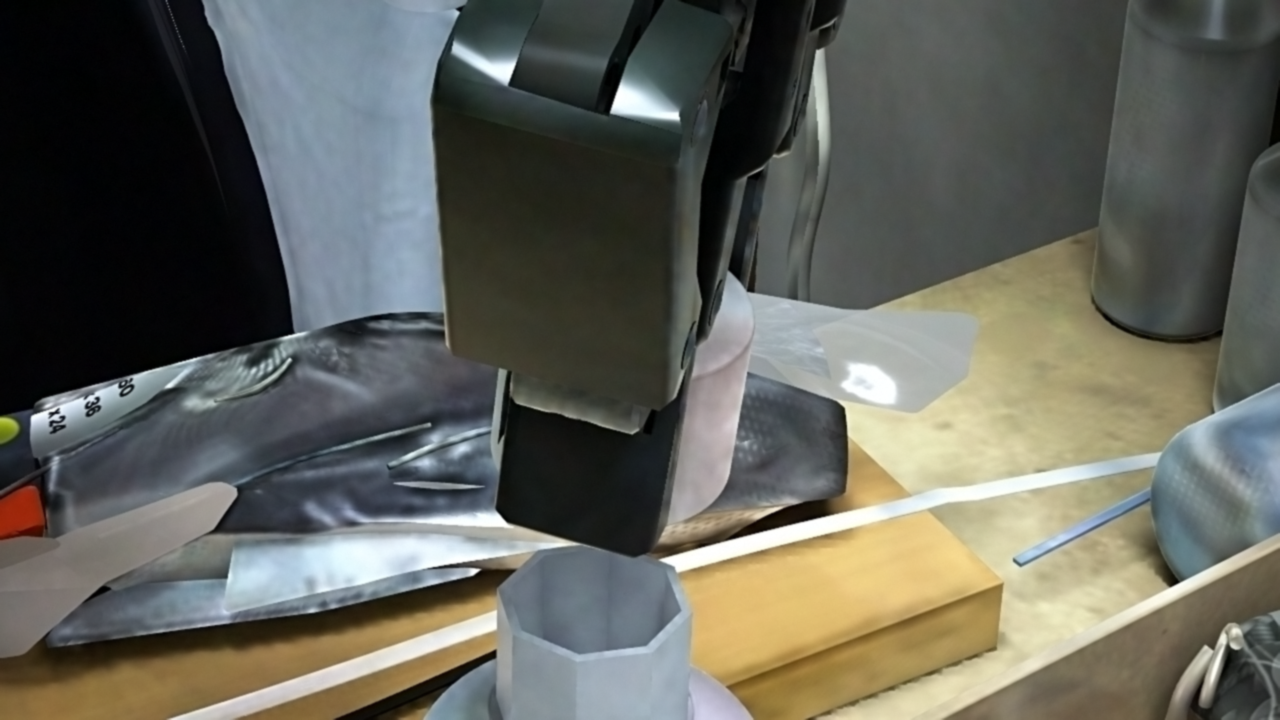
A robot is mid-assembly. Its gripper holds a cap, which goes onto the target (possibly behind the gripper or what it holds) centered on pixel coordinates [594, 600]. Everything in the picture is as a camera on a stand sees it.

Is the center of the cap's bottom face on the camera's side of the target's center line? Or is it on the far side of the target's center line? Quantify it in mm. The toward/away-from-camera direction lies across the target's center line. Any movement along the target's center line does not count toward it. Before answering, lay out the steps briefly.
Lower end at (610, 453), target at (594, 600)
Gap along the axis ≈ 23.1 mm
Pushed straight on, it lands at (606, 589)
Its miss has a component of 10.7 px away from the camera
Scale that way ≈ 4.52 px/mm
Offset = 10.7 / 4.52 = 2.4 mm
Answer: Far side, 2.4 mm

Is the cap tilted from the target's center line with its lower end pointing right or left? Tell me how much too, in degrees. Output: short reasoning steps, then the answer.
Lower end at (610, 453)
10 mm back along its center line: (619, 395)
If it were straight, that would be at (612, 392)
The difference has a component of 6.7 px right
At about 7.56 px/mm, that's 6.7 / 7.56 = 0.9 mm
Its upper end leans asin(0.9 / 10) = 5° that way, so its lower end points left
Answer: Left, 5 deg

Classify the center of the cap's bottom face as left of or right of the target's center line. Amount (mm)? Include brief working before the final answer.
Lower end at (610, 453), target at (594, 600)
Gap along the axis ≈ 23.1 mm
Pushed straight on, it lands at (606, 589)
Its miss has a component of 11.3 px right
Scale that way ≈ 7.29 px/mm
Offset = 11.3 / 7.29 = 1.6 mm
Answer: Right, 1.6 mm

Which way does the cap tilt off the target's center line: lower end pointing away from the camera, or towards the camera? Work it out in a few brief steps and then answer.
If it were straight, the cap would be seen about 54° from end-on
It's seen about 51° from end-on
Its upper end leans 54 - 51 = 3° towards the camera, so its lower end points away from the camera
Answer: Away
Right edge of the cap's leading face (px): (730, 465)
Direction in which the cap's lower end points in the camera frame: [-0.12, 0.79, 0.60]
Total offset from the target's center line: 2.8 mm
